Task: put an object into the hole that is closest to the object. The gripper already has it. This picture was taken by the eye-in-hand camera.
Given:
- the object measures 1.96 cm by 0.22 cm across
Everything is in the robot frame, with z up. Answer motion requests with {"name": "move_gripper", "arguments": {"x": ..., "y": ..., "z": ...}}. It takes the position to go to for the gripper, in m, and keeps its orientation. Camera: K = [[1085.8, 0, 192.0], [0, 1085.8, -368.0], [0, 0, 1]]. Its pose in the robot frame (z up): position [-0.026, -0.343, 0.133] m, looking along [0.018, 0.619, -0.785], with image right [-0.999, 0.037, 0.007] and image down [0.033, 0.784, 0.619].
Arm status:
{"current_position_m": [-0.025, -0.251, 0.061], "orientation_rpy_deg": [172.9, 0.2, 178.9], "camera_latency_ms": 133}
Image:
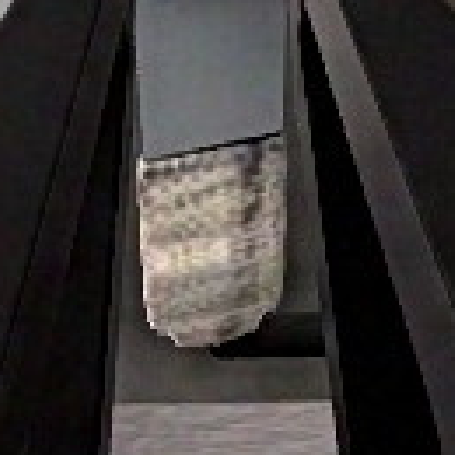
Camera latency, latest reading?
133 ms
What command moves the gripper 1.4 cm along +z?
{"name": "move_gripper", "arguments": {"x": -0.025, "y": -0.251, "z": 0.075}}
